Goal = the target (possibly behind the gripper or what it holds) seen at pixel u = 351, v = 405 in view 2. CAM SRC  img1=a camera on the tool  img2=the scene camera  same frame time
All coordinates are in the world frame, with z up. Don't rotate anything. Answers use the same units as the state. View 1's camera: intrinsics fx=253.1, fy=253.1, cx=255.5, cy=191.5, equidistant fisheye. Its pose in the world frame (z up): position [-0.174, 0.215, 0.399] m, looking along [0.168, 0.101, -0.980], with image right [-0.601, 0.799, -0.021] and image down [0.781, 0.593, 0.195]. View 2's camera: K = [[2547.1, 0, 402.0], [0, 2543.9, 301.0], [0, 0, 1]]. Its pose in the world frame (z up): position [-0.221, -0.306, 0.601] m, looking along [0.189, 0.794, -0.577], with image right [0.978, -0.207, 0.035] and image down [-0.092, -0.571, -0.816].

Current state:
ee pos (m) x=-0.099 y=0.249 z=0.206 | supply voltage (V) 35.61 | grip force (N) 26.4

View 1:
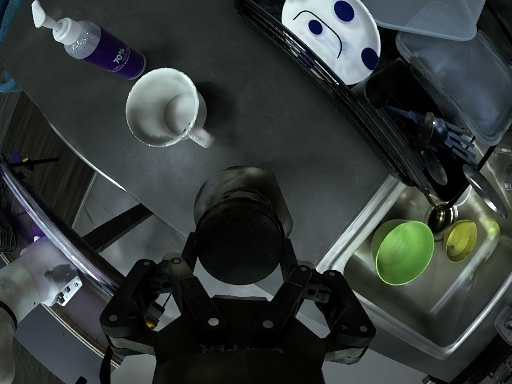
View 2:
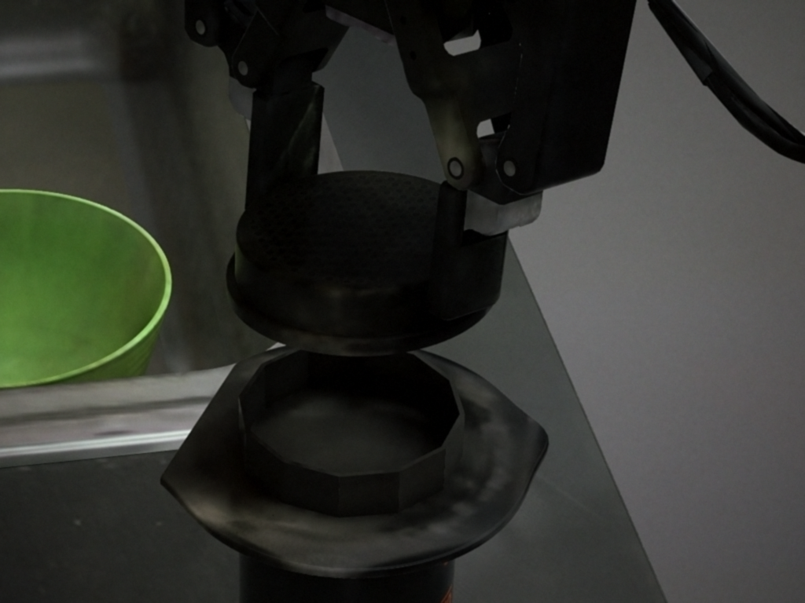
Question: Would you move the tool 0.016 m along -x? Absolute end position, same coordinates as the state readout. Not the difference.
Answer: x=-0.115 y=0.249 z=0.206
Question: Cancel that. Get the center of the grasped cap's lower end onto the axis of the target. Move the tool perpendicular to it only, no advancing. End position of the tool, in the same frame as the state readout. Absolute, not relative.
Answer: x=-0.102 y=0.246 z=0.206
